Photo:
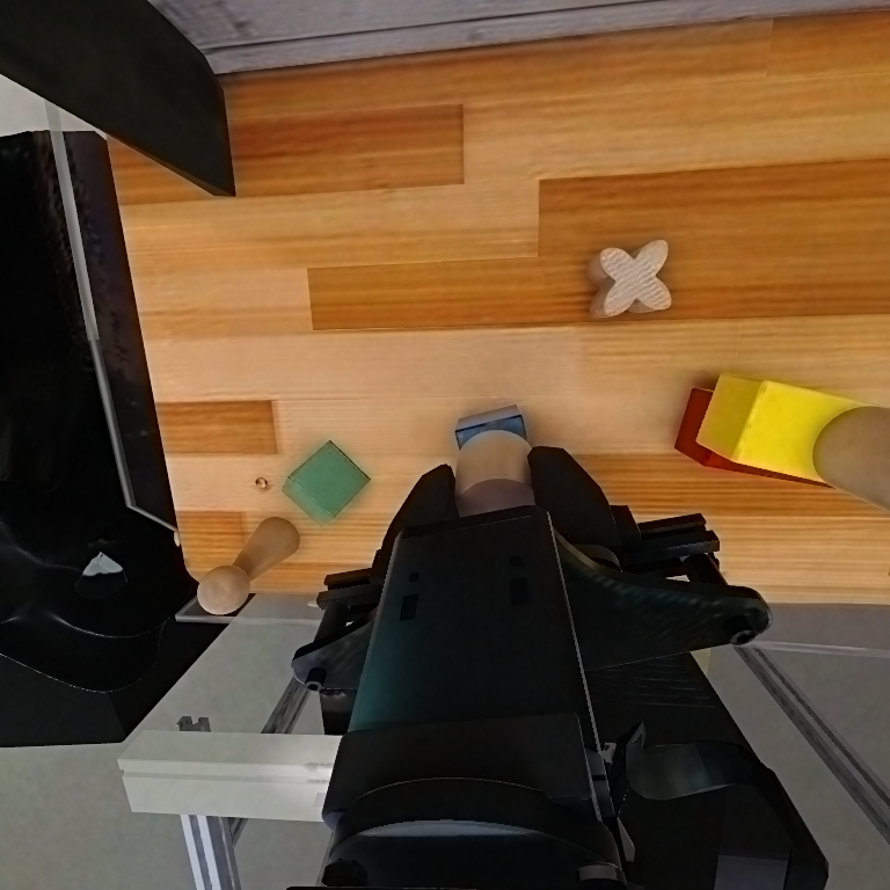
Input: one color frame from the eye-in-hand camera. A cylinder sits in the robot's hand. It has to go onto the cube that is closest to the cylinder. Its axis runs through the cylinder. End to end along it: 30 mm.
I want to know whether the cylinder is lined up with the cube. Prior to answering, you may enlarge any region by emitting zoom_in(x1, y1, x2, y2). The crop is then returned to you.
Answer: zoom_in(390, 350, 590, 550)
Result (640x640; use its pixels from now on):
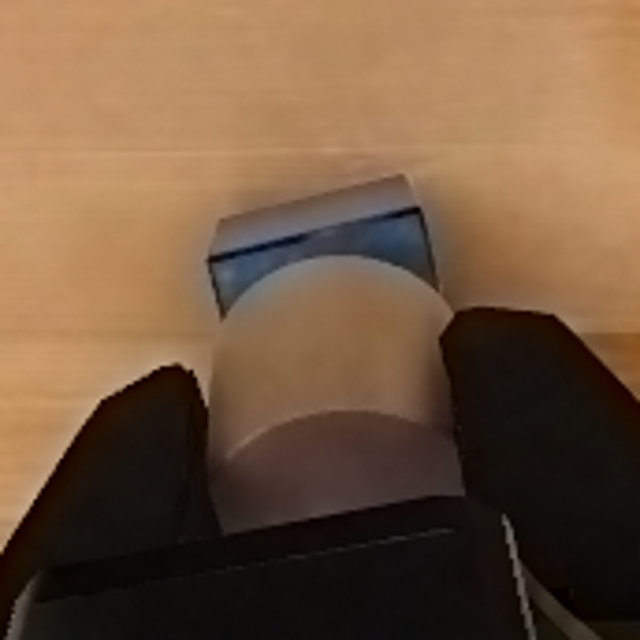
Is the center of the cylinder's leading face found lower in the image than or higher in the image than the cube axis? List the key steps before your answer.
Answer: Leading end at (338, 364), cube at (338, 340)
Gap along the axis ≈ 23.4 mm
Pushed straight on, it lands at (335, 314)
Its miss has a component of 26.2 px up in the image
Scale that way ≈ 7.29 px/mm
Offset = 26.2 / 7.29 = 3.6 mm
=> Higher
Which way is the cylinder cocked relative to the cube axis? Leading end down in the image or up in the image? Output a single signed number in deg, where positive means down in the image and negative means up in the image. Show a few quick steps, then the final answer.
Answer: Leading end at (338, 364)
20 mm back along its center line: (344, 467)
If it were straight, that would be at (342, 419)
The difference has a component of 49.9 px down in the image
At about 9.21 px/mm, that's 49.9 / 9.21 = 5.4 mm
Its rear end leans asin(5.4 / 20) = 16° that way, so its leading end points up in the image
=> -16
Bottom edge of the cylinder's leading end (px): (333, 466)
